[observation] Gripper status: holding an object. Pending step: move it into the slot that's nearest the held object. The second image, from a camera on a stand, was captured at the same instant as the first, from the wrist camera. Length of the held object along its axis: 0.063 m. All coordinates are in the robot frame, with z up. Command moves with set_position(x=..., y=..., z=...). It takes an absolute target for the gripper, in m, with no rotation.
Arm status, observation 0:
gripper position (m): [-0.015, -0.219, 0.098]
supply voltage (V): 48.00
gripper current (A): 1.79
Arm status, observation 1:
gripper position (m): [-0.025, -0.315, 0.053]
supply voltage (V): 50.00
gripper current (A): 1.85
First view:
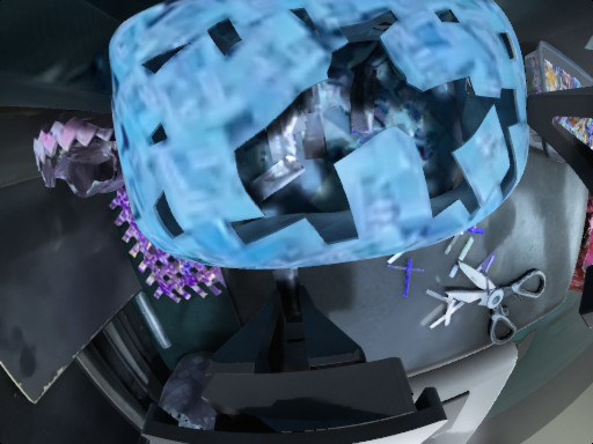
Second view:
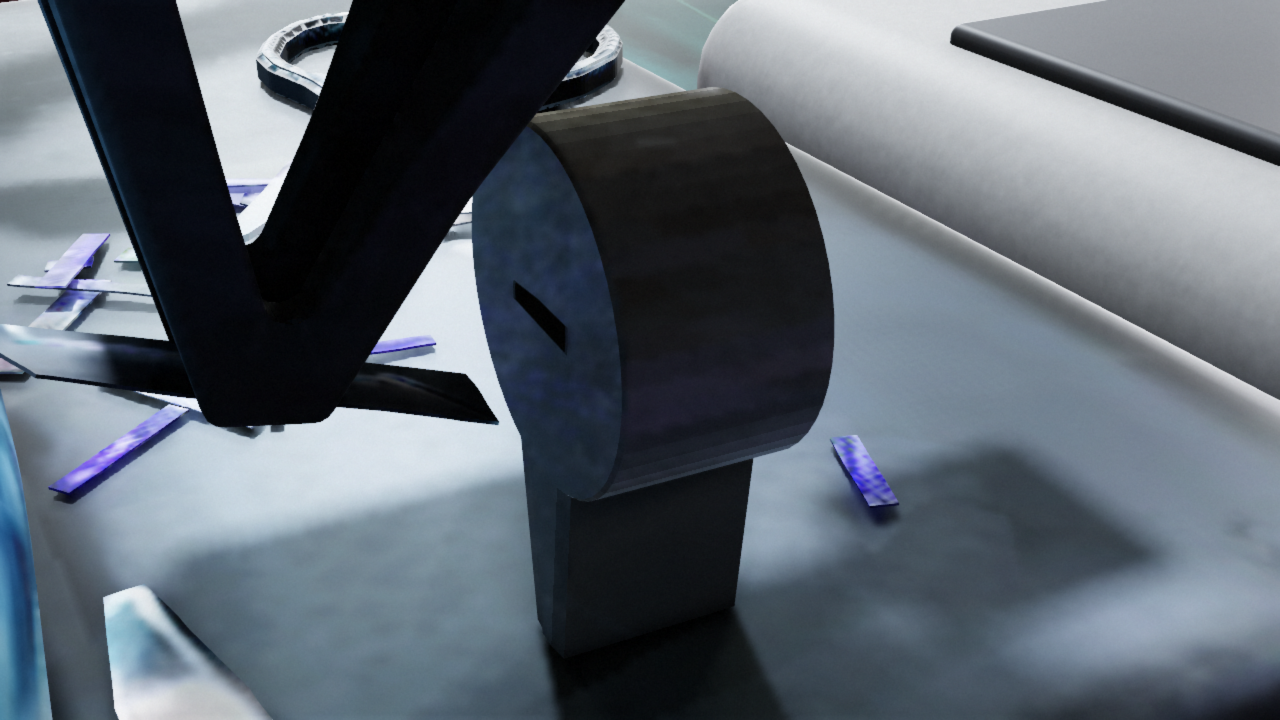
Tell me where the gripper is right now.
[-0.025, -0.315, 0.053]

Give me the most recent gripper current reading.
1.85 A

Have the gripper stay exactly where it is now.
set_position(x=-0.025, y=-0.315, z=0.053)
